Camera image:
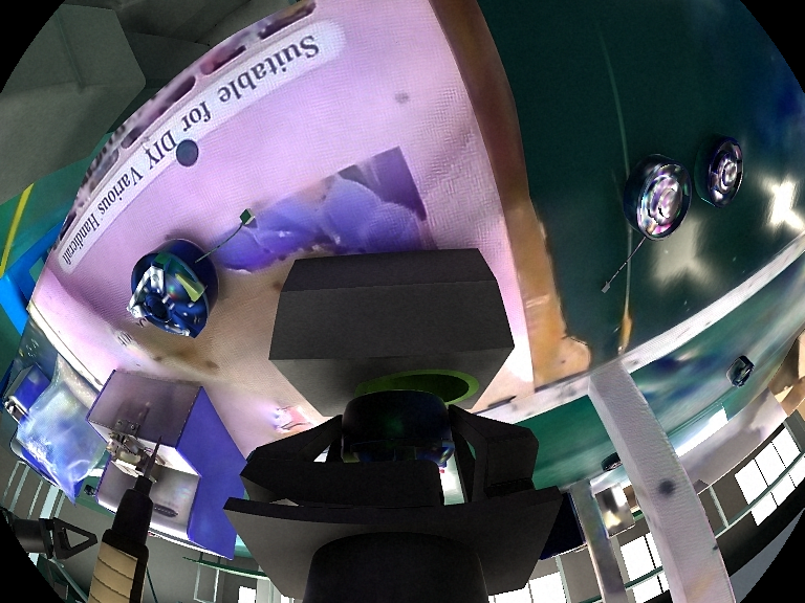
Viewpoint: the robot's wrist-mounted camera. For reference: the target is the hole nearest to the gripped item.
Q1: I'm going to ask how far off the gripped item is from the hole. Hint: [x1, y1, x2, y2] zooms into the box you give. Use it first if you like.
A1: [230, 260, 520, 550]
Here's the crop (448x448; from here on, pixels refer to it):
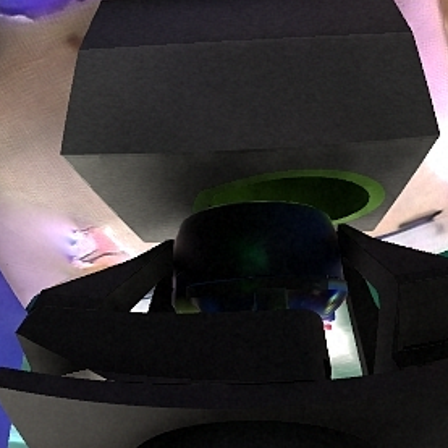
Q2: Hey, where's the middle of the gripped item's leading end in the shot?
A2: (255, 221)
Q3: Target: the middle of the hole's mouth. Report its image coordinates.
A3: (289, 207)
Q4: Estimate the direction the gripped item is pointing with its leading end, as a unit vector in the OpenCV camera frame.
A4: [-0.06, -0.83, 0.56]
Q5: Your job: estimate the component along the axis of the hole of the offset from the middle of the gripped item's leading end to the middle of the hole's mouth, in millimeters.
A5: 7.3 mm
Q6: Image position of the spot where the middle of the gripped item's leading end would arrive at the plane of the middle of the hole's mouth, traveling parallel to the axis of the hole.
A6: (254, 203)
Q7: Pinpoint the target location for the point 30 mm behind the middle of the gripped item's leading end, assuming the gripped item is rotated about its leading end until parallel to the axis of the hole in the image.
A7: (259, 298)
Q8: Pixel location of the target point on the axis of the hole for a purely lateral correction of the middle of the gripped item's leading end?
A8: (290, 224)
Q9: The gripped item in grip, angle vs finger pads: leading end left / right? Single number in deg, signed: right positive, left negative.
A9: 0
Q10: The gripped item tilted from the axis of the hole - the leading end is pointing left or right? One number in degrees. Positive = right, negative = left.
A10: 0
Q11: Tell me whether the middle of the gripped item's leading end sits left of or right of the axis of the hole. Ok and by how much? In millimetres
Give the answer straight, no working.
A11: left, 13.7 mm
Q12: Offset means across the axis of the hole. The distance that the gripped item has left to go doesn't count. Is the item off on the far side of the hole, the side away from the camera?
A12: No
